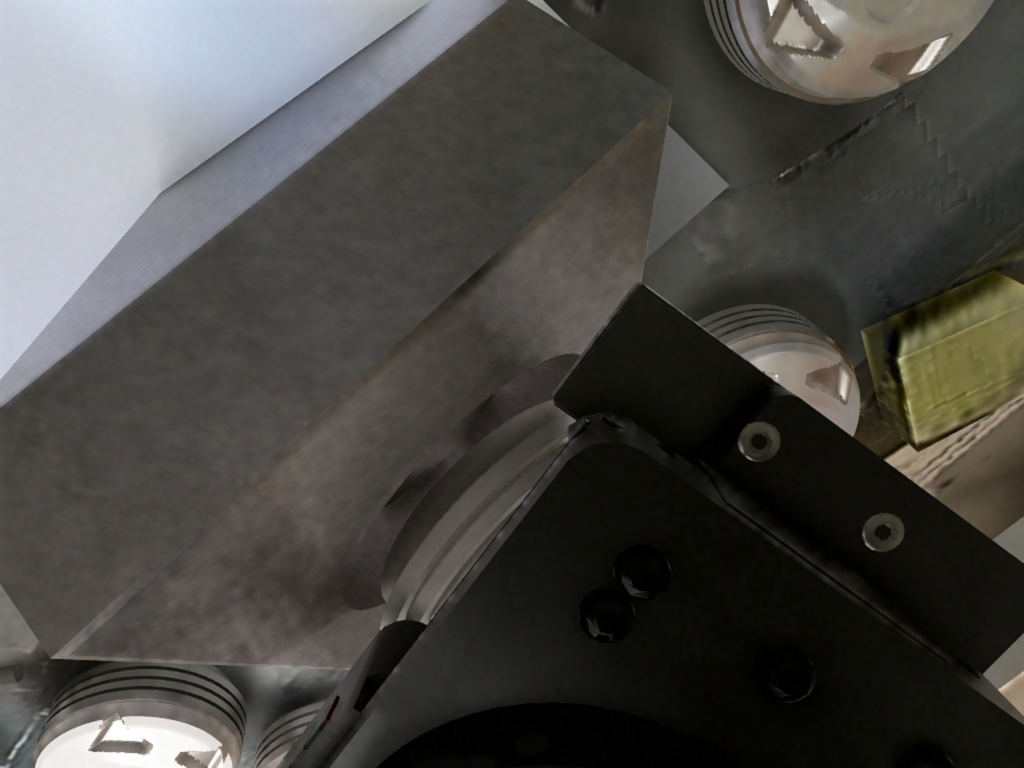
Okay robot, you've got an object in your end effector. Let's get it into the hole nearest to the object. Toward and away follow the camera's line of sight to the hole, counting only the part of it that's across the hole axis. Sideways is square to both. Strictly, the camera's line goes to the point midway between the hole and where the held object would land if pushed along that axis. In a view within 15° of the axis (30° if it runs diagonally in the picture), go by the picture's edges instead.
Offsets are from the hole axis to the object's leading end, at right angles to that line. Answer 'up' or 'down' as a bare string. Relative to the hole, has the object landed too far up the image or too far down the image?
down
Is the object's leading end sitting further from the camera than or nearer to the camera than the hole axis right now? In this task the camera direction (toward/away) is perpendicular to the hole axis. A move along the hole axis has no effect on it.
Further
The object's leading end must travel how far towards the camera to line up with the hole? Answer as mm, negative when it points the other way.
3.7
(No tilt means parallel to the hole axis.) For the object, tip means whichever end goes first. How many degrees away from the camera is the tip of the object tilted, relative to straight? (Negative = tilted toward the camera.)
7.6°
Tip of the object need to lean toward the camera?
Yes
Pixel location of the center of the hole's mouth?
(476, 484)
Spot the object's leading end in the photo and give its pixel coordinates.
(494, 506)
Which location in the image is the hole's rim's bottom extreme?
(357, 610)
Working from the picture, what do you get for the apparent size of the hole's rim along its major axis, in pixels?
343 px
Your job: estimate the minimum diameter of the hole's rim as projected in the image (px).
92 px
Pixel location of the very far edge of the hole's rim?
(502, 510)
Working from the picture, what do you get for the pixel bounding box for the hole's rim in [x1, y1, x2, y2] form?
[342, 353, 588, 609]
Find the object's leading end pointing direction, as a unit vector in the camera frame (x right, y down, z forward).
[-0.67, -0.60, 0.45]
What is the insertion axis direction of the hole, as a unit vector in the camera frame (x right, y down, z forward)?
[-0.71, -0.63, 0.32]
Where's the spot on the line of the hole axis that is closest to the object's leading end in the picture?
(494, 502)
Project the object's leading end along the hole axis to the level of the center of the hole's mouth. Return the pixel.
(477, 489)
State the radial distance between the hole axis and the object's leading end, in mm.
3.8 mm
